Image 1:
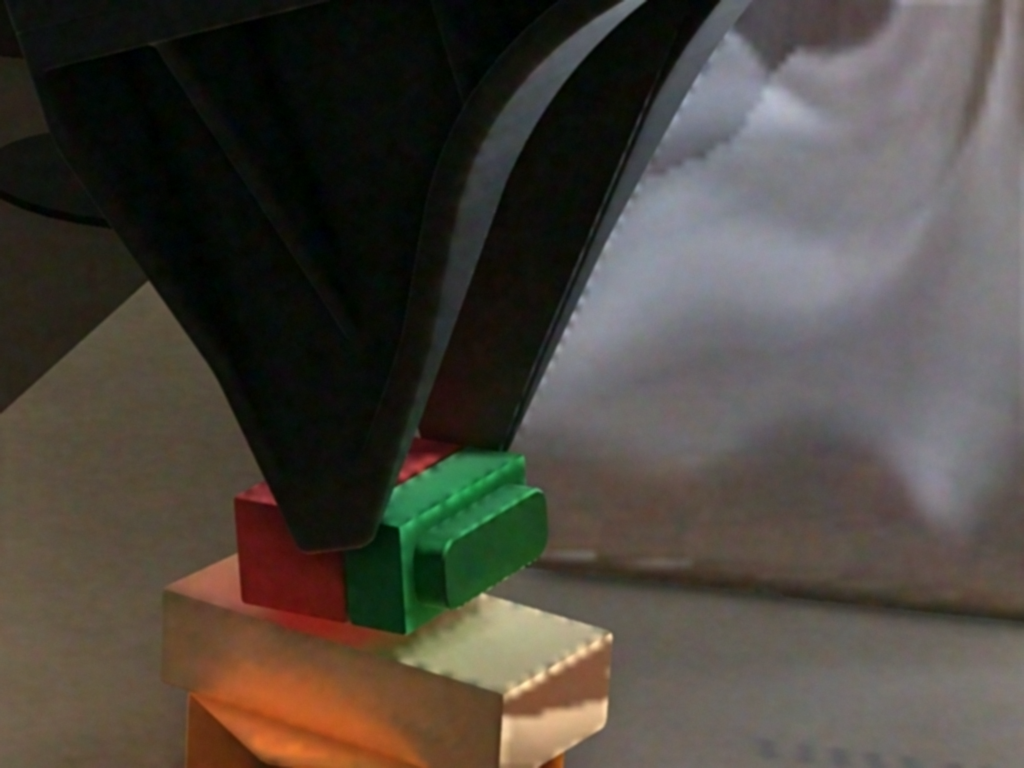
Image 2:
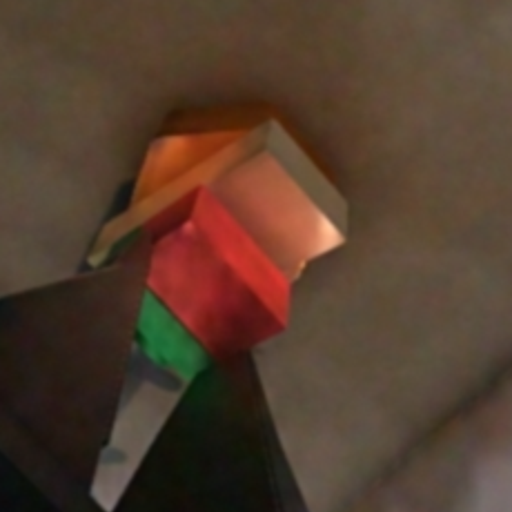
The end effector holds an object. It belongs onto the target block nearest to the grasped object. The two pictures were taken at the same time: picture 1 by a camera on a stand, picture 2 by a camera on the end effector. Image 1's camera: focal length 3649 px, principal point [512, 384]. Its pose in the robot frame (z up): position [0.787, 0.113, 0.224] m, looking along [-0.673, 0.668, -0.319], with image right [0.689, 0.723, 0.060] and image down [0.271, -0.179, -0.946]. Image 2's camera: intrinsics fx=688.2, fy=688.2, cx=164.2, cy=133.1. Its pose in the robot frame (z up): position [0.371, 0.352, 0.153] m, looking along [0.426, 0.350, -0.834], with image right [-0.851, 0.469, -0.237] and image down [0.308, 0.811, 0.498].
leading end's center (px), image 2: [200, 262]
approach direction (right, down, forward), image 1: [-0.06, 0.95, 0.32]
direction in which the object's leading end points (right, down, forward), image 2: [0.21, -0.41, 0.89]
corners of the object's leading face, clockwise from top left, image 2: [112, 242], [202, 181], [291, 283], [198, 334]
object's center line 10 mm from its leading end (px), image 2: [193, 288]
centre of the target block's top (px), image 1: [386, 607]

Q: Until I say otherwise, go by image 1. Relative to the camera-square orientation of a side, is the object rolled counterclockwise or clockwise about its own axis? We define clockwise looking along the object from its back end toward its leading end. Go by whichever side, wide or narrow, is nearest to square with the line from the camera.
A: clockwise
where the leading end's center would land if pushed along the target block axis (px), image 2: [203, 250]
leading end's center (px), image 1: [387, 582]
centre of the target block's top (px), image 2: [207, 252]
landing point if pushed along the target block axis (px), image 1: [385, 610]

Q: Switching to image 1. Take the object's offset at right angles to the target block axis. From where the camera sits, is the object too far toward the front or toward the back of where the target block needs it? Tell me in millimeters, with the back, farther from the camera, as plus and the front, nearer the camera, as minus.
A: -0.9 mm

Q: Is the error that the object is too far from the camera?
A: No

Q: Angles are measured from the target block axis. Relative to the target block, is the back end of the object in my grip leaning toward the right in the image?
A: No

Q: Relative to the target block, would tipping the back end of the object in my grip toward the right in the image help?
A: Yes
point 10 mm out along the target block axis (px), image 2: [199, 281]
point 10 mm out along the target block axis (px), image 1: [389, 541]
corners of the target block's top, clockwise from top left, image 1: [157, 585], [279, 529], [617, 629], [504, 693]
